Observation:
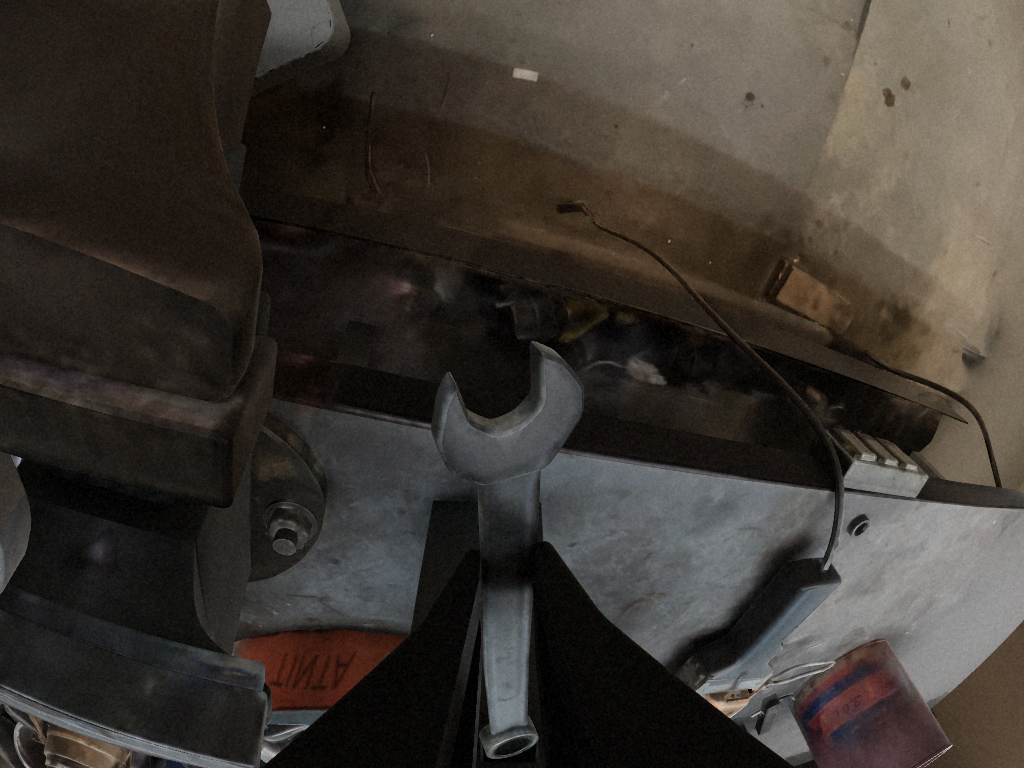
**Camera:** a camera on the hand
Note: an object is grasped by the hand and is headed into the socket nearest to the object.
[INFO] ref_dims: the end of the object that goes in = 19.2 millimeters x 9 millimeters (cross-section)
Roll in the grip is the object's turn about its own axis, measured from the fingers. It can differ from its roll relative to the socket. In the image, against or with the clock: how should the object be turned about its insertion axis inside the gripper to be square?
with the clock

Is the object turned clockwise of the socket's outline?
No.

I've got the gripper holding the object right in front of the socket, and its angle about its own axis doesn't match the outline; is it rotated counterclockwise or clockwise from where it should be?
It's rotated 20.7° counterclockwise from where it should be.

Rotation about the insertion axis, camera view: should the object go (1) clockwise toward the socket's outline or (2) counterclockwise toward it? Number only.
1
